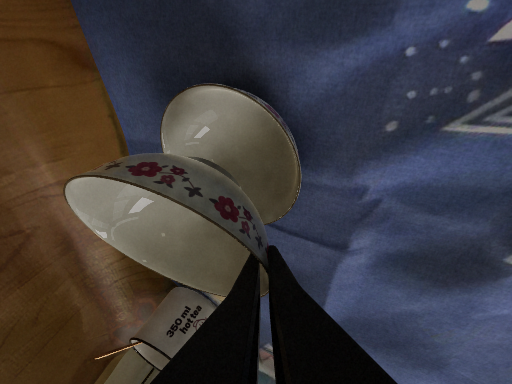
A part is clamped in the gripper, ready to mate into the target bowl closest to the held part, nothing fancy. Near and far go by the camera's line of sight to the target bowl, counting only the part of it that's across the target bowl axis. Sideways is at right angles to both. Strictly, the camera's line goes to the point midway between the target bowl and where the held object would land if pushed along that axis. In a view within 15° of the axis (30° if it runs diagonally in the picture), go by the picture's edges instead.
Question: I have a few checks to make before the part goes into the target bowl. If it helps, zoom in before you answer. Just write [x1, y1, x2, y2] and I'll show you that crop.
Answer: [100, 0, 380, 280]
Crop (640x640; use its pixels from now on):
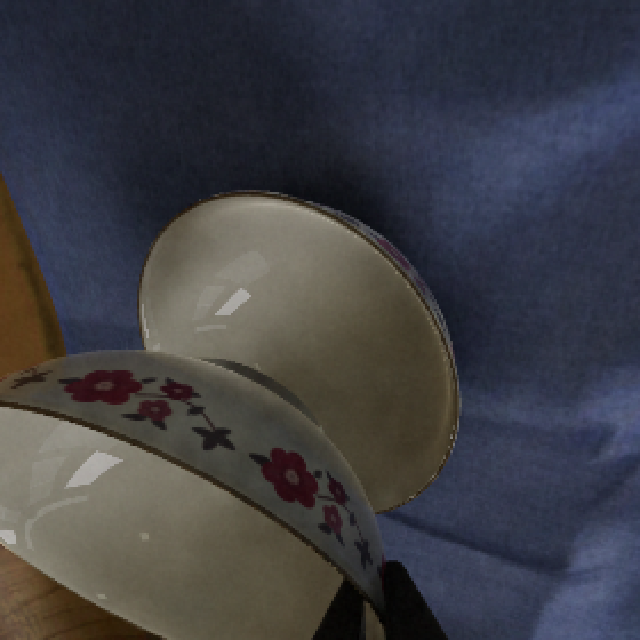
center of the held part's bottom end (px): (245, 422)
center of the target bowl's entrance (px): (284, 378)
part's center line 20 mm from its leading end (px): (202, 495)
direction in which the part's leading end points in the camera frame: [0.33, -0.75, 0.57]
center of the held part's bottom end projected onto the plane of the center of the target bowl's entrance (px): (298, 370)
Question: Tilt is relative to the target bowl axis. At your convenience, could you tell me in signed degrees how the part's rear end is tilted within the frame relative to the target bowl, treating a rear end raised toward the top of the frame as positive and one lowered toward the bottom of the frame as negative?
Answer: -13°
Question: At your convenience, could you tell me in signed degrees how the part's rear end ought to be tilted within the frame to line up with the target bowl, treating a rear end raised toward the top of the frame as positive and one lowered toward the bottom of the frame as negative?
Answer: +13°
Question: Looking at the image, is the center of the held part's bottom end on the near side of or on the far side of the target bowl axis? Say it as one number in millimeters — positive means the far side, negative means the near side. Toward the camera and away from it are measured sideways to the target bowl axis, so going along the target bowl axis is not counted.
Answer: -5.5
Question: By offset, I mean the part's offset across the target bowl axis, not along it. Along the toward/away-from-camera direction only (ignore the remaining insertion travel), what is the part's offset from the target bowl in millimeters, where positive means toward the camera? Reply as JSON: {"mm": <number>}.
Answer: {"mm": 5.5}
